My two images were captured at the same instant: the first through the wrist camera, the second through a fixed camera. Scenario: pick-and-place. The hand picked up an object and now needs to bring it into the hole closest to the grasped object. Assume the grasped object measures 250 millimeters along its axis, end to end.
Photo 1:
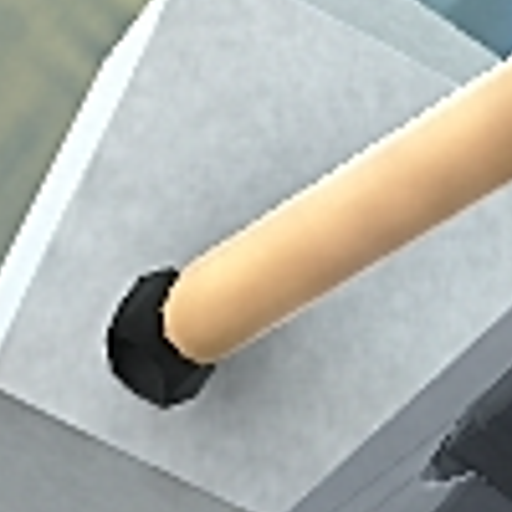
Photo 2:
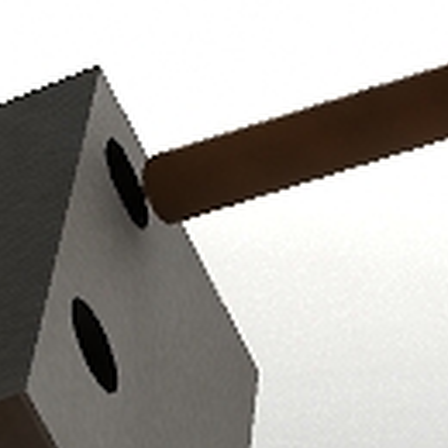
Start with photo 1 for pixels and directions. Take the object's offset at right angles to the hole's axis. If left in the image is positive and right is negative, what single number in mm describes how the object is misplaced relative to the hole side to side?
-2 mm
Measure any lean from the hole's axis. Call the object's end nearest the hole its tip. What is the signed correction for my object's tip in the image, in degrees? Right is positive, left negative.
10°
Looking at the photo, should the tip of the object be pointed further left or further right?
It should be pointed further right.
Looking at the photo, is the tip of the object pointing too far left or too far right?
It's pointing too far left.
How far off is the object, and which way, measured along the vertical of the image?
1 mm toward the top
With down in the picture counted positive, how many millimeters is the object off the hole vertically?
-1 mm
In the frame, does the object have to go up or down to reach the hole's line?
It has to go down in the frame.
